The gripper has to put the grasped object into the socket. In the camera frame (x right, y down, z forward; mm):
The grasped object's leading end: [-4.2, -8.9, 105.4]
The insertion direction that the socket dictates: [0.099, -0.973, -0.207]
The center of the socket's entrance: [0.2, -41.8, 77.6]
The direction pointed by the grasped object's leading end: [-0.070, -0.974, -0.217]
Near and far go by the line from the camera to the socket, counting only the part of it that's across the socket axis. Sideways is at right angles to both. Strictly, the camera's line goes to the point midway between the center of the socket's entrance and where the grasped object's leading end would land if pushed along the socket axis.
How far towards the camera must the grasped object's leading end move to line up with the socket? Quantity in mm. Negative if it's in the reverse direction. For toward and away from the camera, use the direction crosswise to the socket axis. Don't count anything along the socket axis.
20.3
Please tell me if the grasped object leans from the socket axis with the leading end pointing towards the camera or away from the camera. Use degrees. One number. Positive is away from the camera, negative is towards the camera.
0
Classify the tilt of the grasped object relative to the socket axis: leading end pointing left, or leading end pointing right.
left
